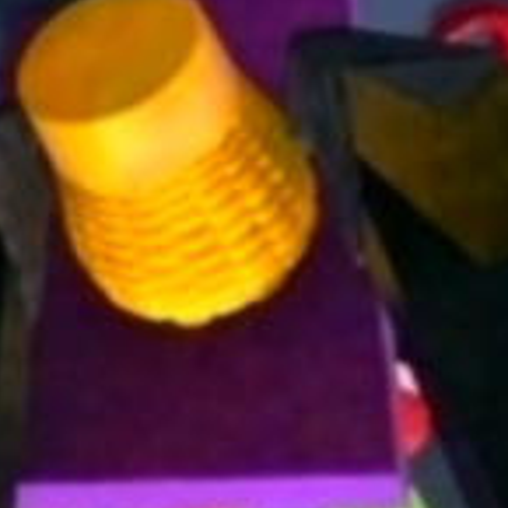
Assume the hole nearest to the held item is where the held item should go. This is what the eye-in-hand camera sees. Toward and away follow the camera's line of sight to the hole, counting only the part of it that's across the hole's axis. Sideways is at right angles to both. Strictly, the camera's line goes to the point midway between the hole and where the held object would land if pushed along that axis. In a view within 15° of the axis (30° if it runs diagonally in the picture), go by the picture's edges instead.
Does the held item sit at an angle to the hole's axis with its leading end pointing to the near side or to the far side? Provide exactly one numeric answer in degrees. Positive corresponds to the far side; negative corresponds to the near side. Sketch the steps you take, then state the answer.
If it were straight, the held item would be seen about 39° from end-on
It's seen about 40° from end-on
Its rear end leans 40 - 39 = 1° to the far side, so its leading end points to the near side
Answer: -1
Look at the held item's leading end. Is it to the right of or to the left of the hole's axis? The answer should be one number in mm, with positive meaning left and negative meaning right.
-0.1
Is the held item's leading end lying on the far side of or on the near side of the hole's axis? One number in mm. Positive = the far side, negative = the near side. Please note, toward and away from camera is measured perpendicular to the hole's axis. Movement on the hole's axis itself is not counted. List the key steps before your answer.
Leading end at (200, 220), hole at (201, 222)
Gap along the axis ≈ 14.0 mm
Pushed straight in, it lands at (225, 265)
Its miss has a component of 48.8 px to the near side
Scale that way ≈ 4.59 px/mm
Offset = 48.8 / 4.59 = 10.6 mm
Answer: -10.6
